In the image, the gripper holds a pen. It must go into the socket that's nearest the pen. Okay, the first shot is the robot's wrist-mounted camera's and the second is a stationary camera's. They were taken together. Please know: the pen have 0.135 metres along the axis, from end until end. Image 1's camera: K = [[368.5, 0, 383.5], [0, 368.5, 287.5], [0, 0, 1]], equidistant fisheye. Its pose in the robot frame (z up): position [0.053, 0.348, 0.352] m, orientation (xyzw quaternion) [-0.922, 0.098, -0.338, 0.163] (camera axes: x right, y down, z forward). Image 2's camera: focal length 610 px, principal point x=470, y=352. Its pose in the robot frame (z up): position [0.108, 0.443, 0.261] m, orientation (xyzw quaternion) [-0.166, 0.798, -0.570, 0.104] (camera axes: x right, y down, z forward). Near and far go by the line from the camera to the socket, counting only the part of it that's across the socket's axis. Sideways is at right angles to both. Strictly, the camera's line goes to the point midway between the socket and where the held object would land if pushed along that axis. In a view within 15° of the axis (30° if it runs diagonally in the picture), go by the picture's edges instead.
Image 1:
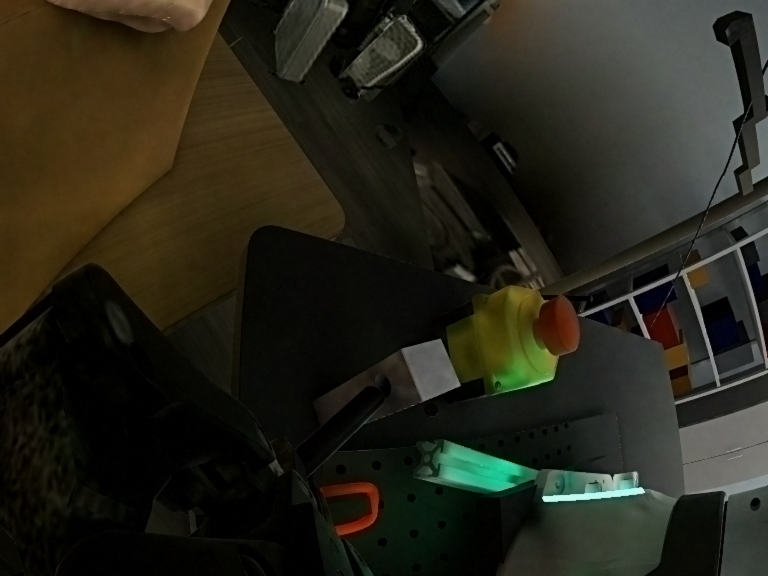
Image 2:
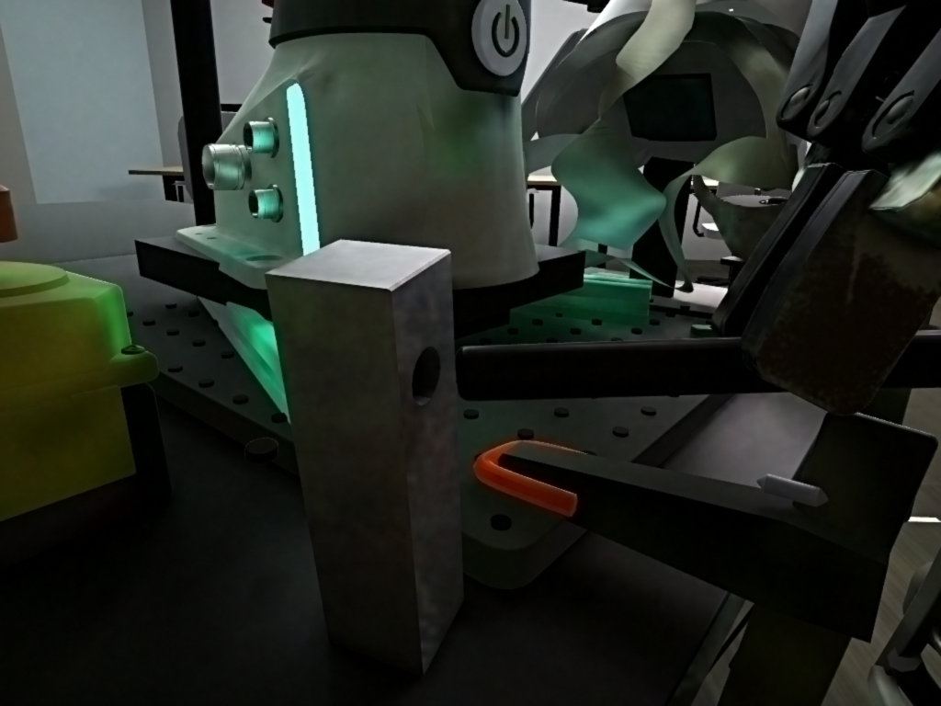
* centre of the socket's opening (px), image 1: x=382, y=386
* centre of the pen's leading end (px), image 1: x=376, y=393
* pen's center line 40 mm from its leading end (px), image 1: x=316, y=450
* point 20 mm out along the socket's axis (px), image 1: x=346, y=397
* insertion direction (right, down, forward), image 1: [0.75, -0.07, 0.66]
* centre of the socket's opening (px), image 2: x=426, y=375
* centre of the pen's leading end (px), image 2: x=456, y=374
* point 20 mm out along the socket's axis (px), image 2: x=526, y=393
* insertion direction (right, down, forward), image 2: [-0.92, -0.15, 0.36]
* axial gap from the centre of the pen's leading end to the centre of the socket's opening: 5.1 mm
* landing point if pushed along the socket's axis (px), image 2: x=432, y=369
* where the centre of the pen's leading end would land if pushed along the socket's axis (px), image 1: x=384, y=391
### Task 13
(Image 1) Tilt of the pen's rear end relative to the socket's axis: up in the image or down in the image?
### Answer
down
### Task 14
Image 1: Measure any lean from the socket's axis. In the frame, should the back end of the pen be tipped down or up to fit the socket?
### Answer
up
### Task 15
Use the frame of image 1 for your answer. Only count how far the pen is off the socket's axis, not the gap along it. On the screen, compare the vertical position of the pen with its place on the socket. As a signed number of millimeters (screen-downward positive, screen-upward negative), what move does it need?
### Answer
-2.5 mm
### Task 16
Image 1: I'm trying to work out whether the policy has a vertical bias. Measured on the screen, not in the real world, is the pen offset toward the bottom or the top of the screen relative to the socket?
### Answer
Bottom
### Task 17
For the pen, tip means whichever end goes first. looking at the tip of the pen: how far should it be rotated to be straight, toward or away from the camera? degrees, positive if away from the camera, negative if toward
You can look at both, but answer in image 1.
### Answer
-4°
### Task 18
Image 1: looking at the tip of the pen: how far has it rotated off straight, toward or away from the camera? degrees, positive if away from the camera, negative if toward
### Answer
+4°
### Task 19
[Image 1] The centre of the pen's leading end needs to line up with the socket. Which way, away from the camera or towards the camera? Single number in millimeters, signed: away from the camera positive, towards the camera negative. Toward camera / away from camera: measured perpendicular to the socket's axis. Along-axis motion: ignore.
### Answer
0.3
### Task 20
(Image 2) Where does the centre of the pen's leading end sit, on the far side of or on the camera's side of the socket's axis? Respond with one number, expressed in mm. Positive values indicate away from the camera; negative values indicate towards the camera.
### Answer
2.2
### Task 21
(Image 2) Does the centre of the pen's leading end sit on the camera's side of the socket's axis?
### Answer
no
